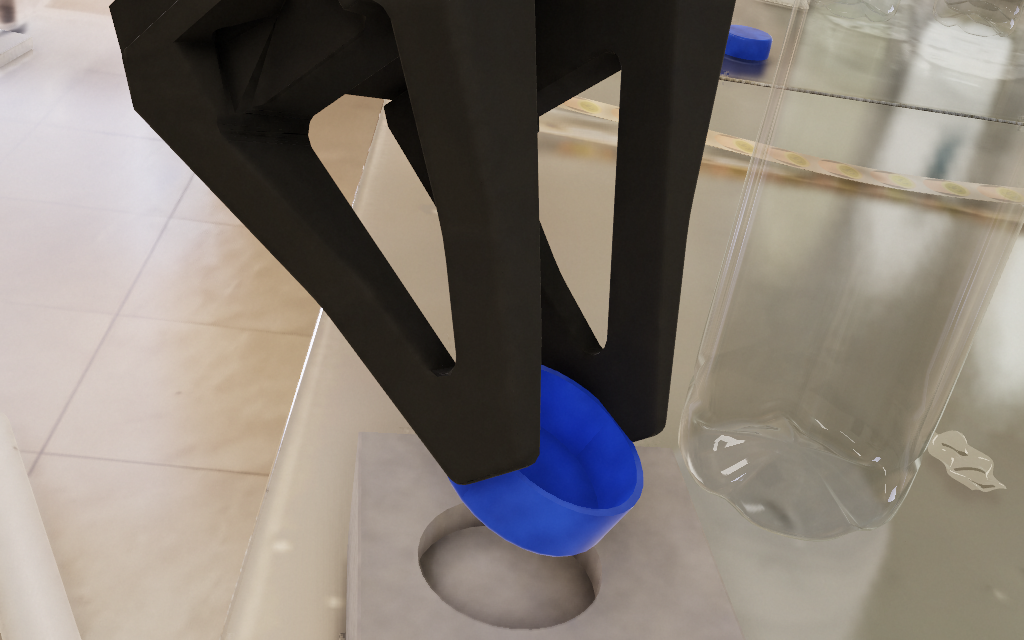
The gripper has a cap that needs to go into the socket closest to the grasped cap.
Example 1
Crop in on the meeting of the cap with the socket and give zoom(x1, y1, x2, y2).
zoom(200, 220, 620, 640)
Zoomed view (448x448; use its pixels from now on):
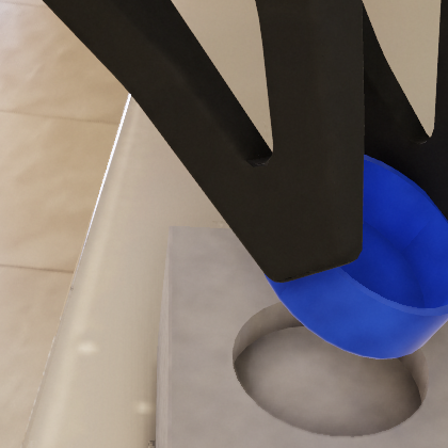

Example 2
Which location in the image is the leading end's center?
(342, 278)

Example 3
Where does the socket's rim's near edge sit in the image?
(317, 433)

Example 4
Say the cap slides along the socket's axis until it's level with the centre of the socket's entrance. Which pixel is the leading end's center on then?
(315, 413)

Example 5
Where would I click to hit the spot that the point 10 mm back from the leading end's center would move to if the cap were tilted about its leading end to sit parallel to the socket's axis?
(353, 221)

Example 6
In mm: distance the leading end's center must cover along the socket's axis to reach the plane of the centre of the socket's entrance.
26.4 mm

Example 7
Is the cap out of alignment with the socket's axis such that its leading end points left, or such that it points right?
left

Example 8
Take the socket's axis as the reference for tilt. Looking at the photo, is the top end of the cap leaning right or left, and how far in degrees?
Right, 23°

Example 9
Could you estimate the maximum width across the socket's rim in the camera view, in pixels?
199 px

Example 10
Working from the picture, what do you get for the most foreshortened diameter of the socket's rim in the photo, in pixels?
136 px

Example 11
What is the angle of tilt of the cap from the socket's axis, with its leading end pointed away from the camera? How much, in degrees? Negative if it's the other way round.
2

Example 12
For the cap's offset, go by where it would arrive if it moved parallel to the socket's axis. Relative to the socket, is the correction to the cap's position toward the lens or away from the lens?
Away from the lens

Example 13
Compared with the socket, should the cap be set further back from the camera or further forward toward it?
Further back

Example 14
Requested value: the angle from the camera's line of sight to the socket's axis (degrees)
48 degrees

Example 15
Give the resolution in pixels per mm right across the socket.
6.2

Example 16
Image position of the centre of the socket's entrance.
(331, 361)

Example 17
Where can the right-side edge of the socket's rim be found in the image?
(429, 382)
